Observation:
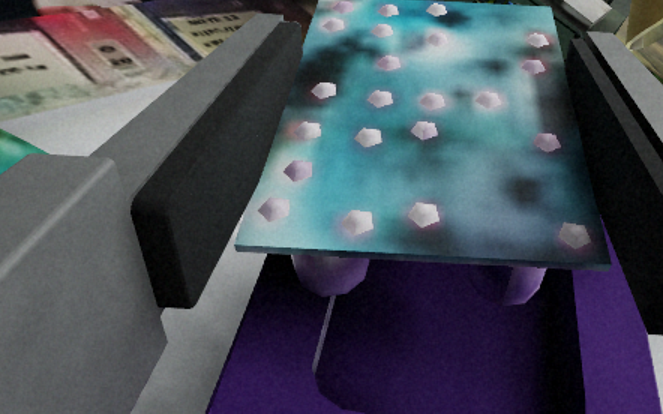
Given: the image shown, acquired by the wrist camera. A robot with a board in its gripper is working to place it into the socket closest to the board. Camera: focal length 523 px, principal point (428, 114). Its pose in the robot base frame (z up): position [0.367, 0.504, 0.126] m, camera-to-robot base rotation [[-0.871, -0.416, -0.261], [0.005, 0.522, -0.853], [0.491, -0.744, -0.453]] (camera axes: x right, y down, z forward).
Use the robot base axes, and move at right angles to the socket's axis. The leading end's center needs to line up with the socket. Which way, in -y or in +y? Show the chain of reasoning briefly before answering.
Move right ≈ 10.2 mm, along [-0.93, 0.25, 0.26]
Move away from the camera ≈ -10.6 mm, along [-0.18, -0.94, 0.28]
y: 10.2 × 0.25 + -10.6 × -0.94 = 12.5 mm
So: +y
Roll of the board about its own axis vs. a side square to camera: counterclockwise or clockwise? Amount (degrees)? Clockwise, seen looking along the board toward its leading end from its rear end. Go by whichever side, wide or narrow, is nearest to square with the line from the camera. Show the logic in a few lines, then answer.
Across its leading end, its midline runs from (323, 164) to (527, 177)
Square to the camera, that would run from (322, 165) to (527, 175)
So it's rolled about 1° clockwise
So: 1 deg clockwise
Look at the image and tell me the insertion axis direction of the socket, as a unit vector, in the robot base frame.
[-0.31, -0.22, -0.92]
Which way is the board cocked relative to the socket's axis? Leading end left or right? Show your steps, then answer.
Leading end at (425, 170)
10 mm back along its center line: (427, 129)
If it were straight, that would be at (436, 130)
The difference has a component of 9.1 px left
At about 6.42 px/mm, that's 9.1 / 6.42 = 1.4 mm
Its rear end leans asin(1.4 / 10) = 8° that way, so its leading end points right
So: Right
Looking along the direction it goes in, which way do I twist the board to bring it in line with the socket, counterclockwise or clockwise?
Twist it 4° clockwise.
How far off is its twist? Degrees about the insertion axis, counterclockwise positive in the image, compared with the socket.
+4
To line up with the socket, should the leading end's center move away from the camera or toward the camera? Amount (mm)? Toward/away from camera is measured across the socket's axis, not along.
10.6 mm toward
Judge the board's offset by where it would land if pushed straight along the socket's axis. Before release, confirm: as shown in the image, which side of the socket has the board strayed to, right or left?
Left
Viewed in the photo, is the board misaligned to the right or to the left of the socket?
Left
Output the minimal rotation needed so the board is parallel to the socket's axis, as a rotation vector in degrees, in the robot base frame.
[1, -8, 2]
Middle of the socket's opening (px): (462, 253)
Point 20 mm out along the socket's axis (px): (497, 174)
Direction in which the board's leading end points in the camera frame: [-0.04, 0.72, 0.70]
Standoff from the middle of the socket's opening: 3.2 mm
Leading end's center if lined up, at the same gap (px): (467, 242)
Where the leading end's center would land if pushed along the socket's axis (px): (421, 182)
